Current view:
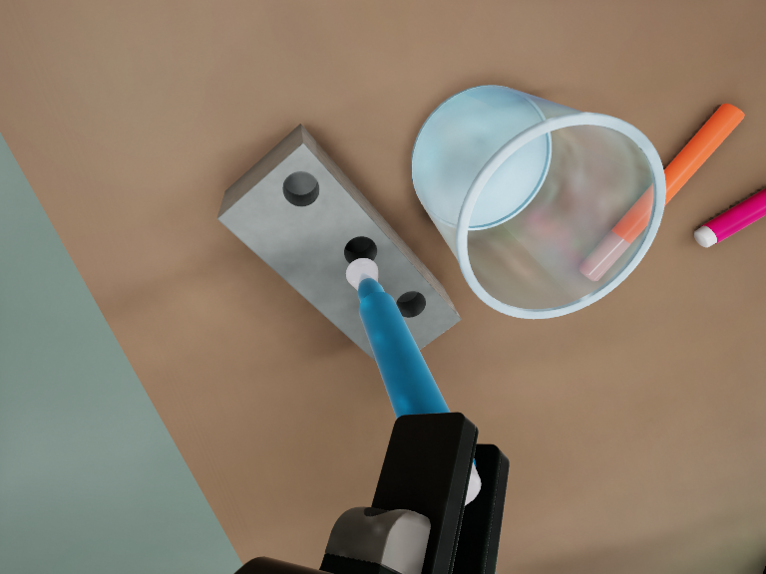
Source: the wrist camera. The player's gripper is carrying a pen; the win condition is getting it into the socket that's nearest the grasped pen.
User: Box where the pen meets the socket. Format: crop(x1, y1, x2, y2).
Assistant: crop(290, 200, 430, 340)
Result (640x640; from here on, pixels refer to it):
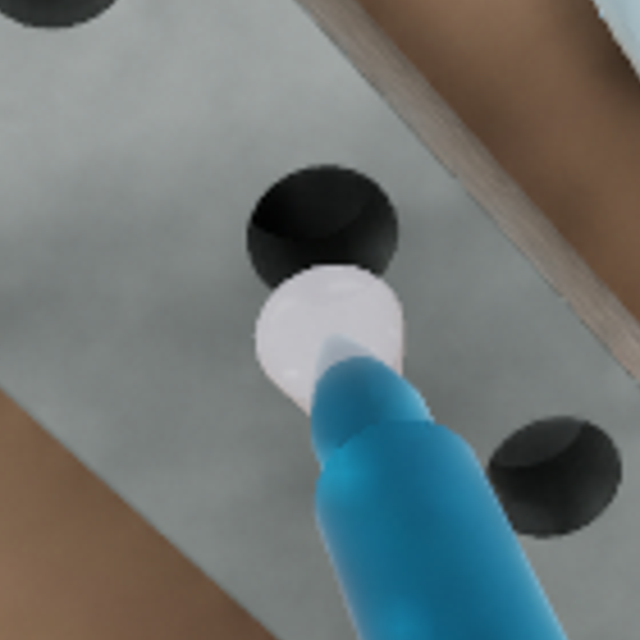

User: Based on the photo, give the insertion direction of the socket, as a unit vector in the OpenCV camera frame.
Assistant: [-0.17, -0.49, 0.85]

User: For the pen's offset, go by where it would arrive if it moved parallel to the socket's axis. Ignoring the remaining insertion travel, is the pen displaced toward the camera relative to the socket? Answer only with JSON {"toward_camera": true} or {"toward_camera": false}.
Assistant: {"toward_camera": true}

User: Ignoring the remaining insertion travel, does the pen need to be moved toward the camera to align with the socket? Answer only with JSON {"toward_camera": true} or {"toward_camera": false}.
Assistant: {"toward_camera": false}

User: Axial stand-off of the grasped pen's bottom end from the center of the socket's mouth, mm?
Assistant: 27.3 mm

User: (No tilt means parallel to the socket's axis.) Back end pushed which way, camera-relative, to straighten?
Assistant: Away from the camera.

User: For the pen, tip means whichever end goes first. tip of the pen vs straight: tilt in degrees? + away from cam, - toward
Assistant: +2°

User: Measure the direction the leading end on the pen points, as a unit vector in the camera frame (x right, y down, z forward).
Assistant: [-0.22, -0.45, 0.87]

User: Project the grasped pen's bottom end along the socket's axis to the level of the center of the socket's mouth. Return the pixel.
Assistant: (292, 211)

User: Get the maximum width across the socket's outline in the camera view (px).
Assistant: 153

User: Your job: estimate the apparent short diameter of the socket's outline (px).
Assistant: 137

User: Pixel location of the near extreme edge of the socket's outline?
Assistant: (302, 169)

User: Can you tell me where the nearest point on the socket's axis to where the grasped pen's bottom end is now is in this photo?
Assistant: (359, 351)

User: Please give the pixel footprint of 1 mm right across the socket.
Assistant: 9.0

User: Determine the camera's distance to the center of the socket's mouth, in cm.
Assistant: 25.5 cm

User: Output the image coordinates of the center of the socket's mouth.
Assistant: (322, 236)

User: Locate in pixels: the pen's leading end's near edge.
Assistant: (307, 265)

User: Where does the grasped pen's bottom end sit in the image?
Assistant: (326, 325)
